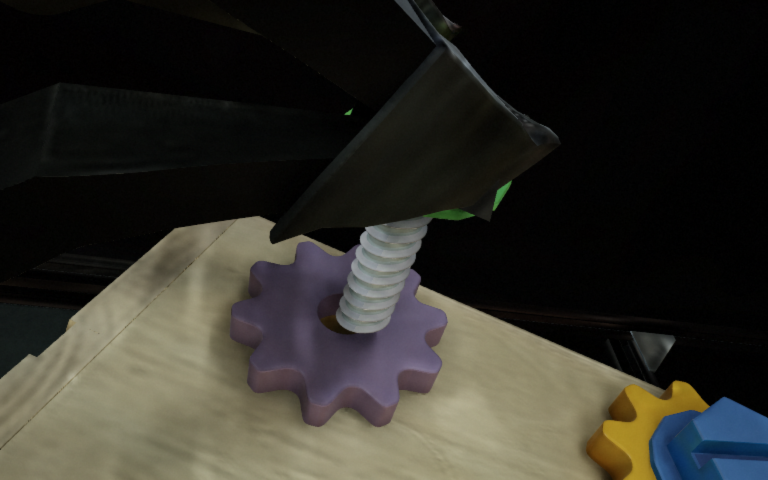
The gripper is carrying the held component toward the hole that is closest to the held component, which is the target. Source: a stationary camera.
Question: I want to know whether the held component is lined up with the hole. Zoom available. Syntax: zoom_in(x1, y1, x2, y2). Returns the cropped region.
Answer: zoom_in(260, 190, 500, 430)
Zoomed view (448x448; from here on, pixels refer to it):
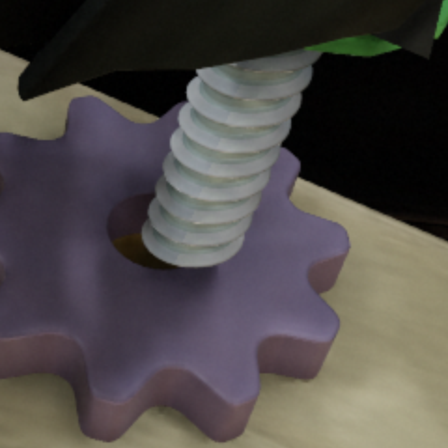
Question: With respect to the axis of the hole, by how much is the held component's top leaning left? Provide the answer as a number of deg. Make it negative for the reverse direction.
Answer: -3
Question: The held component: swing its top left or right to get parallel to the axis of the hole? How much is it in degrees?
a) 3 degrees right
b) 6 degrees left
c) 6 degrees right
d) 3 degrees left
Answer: d
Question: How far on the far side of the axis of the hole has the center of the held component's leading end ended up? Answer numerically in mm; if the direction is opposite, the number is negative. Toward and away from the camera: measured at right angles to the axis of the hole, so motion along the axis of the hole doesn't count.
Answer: -5.4
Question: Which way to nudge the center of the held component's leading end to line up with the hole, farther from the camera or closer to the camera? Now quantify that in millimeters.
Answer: farther, 5.4 mm
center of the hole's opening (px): (157, 229)
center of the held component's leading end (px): (183, 243)
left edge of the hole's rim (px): (108, 216)
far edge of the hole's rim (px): (167, 194)
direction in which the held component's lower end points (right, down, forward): [-0.26, 0.72, 0.64]
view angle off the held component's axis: 42 degrees
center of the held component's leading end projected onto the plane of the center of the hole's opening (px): (177, 267)
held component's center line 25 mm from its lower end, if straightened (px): (226, 95)
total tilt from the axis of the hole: 3 degrees
